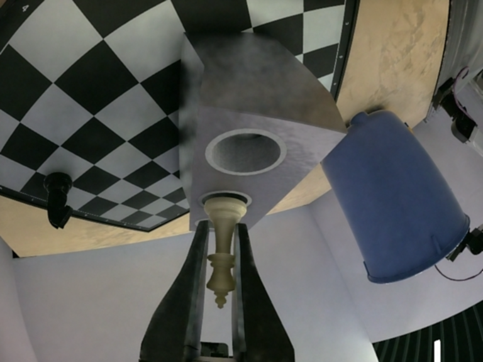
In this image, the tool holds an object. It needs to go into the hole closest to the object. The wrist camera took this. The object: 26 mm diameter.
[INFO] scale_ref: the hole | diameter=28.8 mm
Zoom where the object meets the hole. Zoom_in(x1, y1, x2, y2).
zoom_in(140, 180, 300, 340)
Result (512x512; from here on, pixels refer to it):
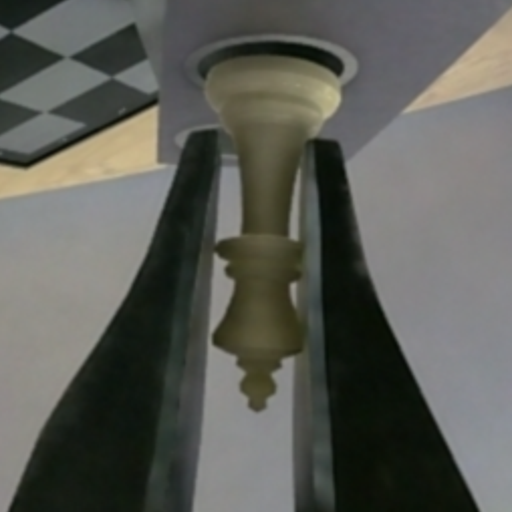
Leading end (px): [273, 82]
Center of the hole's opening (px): [271, 71]
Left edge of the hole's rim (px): [197, 71]
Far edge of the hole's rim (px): [271, 95]
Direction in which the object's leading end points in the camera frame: [0.02, -0.87, 0.49]
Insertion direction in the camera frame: [-0.04, -0.89, 0.46]
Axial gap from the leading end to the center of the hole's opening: 2.6 mm
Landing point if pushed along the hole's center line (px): [273, 70]
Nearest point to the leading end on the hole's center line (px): [271, 83]

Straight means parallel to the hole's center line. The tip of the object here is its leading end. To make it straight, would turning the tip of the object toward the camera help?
Yes

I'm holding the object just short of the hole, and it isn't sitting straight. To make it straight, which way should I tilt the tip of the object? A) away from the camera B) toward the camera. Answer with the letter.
B

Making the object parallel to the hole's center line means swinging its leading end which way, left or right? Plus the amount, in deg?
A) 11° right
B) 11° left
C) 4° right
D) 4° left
D
